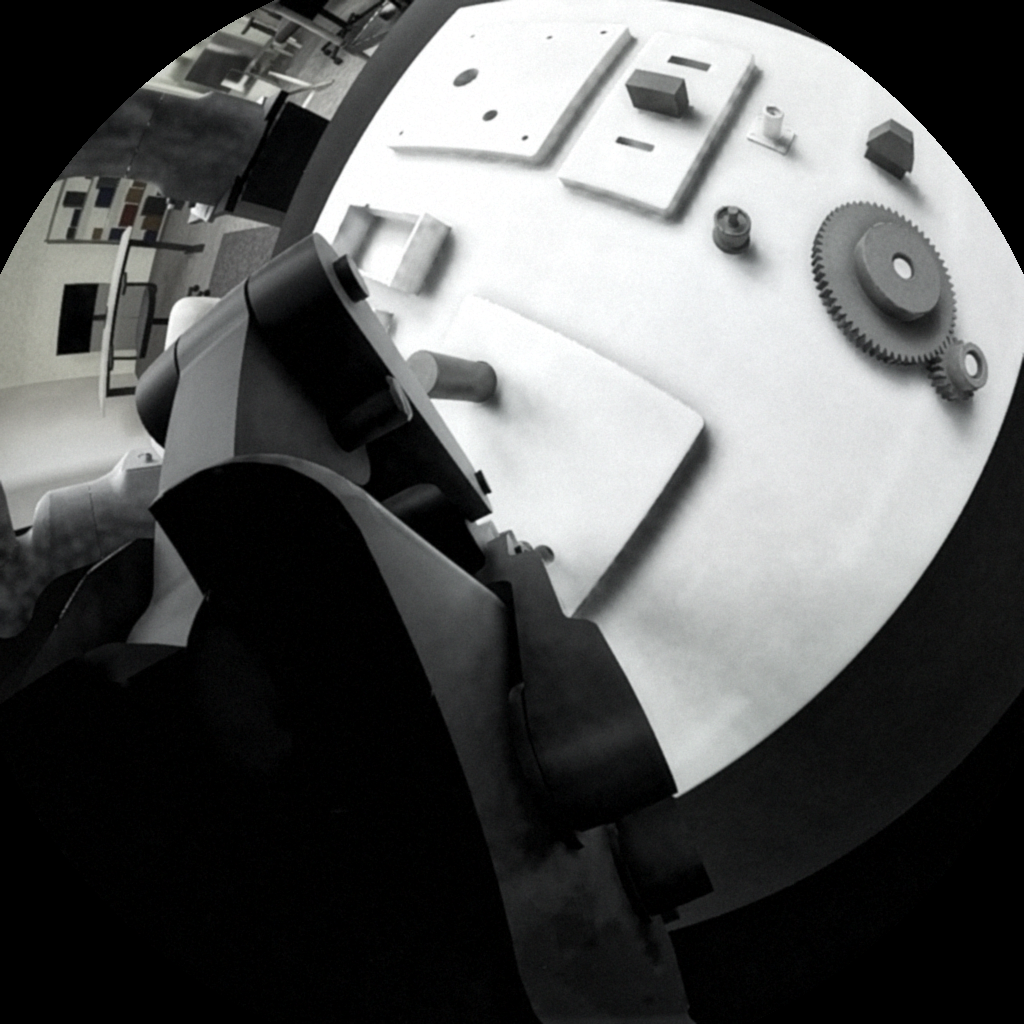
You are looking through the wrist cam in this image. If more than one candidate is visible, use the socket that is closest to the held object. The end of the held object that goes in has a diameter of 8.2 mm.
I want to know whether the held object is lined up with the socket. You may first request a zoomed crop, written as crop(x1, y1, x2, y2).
crop(480, 500, 580, 600)
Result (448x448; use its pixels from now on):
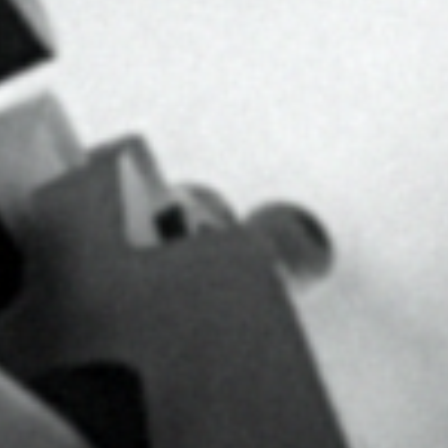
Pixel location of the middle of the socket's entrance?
(283, 252)
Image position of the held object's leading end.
(194, 225)
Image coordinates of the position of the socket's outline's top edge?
(284, 202)
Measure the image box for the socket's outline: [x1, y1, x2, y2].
[236, 202, 332, 301]
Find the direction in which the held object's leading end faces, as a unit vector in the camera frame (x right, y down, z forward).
[0.30, -0.27, 0.92]
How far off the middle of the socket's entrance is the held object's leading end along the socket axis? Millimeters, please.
6.8 mm
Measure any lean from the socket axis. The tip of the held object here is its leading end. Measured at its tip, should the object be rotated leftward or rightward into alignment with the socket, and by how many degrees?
Rightward, 10°
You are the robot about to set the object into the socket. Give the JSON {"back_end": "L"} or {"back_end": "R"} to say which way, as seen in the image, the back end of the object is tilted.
{"back_end": "R"}
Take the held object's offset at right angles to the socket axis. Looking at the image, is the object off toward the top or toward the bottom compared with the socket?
It's off toward the top of the image.
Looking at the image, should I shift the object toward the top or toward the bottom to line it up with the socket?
Shift it toward the bottom of the image.
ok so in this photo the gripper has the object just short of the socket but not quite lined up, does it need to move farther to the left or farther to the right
farther to the right
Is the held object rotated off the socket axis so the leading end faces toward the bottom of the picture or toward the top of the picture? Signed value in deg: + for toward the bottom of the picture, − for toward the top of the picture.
-3
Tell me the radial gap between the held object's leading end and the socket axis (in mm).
6.5 mm
